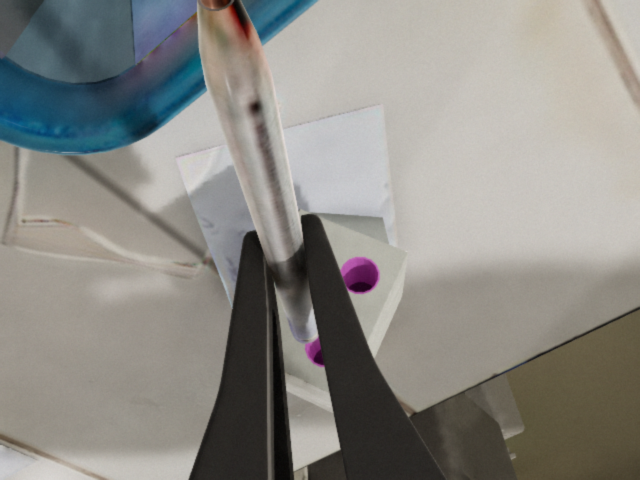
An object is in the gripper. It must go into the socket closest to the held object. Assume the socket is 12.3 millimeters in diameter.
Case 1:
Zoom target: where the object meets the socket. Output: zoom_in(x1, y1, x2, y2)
zoom_in(230, 300, 350, 420)
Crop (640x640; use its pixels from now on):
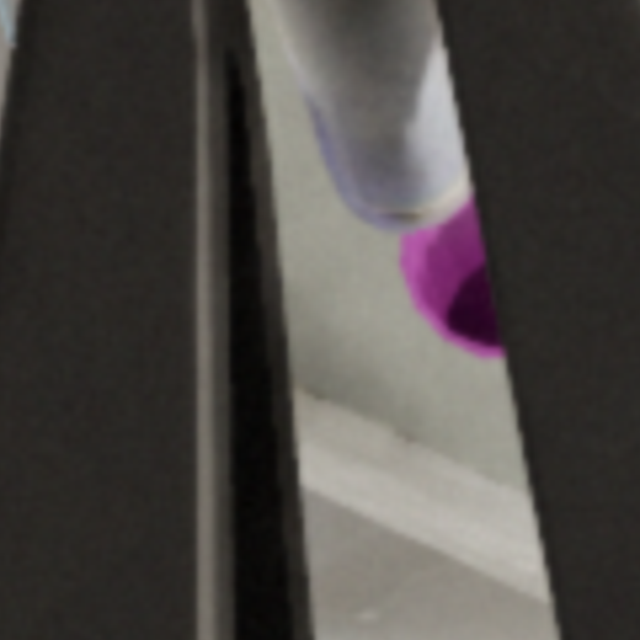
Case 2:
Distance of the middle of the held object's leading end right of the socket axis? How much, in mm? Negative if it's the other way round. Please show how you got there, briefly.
Leading end at (404, 158), socket at (511, 248)
Gap along the axis ≈ 36.8 mm
Pushed straight in, it lands at (460, 319)
Its miss has a component of 50.4 px left
Scale that way ≈ 16.33 px/mm
Offset = 50.4 / 16.33 = 3.1 mm
So: -3.1
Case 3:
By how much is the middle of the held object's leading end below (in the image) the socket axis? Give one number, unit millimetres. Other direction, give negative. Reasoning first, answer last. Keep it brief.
Leading end at (404, 158), socket at (511, 248)
Gap along the axis ≈ 36.8 mm
Pushed straight in, it lands at (460, 319)
Its miss has a component of 69.5 px down in the image
Scale that way ≈ 16.19 px/mm
Offset = 69.5 / 16.19 = 4.3 mm
So: 4.3
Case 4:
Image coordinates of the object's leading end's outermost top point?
(405, 84)
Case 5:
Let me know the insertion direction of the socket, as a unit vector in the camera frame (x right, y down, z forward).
[0.07, 0.39, 0.92]
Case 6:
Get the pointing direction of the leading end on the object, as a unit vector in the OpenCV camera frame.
[0.06, 0.41, 0.91]
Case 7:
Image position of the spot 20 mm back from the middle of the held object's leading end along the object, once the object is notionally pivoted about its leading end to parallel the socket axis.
(364, 42)
